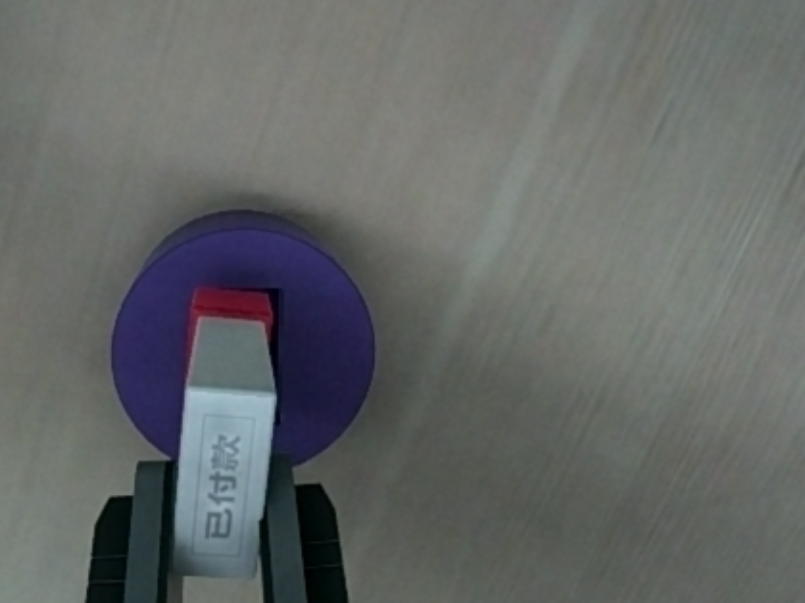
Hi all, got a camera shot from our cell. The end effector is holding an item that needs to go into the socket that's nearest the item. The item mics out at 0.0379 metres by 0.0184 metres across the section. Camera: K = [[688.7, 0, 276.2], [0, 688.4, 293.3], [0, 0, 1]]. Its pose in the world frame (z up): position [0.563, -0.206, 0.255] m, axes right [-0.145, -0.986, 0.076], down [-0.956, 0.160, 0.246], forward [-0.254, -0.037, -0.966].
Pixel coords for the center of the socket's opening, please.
[245, 359]

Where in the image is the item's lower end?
[225, 360]

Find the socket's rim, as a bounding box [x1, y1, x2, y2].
[206, 288, 283, 427]

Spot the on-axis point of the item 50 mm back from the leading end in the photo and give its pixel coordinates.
[223, 445]

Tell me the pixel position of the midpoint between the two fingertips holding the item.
[218, 513]

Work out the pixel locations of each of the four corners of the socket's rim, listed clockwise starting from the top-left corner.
[206, 288], [283, 288], [281, 425], [207, 427]

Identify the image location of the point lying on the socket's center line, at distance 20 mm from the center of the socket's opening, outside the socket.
[247, 385]

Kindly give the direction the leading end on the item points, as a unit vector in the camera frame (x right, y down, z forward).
[-0.06, -0.22, 0.97]

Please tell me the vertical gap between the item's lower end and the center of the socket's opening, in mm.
13.9 mm

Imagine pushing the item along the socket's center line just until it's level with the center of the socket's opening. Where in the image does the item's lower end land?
[225, 343]

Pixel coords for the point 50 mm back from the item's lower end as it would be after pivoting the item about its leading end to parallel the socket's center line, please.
[226, 451]

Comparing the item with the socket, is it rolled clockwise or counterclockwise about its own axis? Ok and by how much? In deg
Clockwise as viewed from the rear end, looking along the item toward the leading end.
clockwise, 6°

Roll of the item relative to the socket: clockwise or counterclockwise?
clockwise

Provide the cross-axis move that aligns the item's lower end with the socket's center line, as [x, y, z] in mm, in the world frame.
[-5.4, -4.8, 0.0]

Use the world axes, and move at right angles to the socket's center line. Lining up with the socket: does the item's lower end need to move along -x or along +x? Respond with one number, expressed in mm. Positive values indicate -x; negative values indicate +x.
5.4

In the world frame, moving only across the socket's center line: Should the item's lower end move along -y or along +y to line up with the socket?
-y

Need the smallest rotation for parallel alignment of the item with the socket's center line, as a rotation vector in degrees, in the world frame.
[0, -2, 0]

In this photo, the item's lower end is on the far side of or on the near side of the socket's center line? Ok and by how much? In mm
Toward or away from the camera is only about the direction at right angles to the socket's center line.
near side, 4.8 mm

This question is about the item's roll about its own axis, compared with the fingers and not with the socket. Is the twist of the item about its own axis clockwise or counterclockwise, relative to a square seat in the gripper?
clockwise
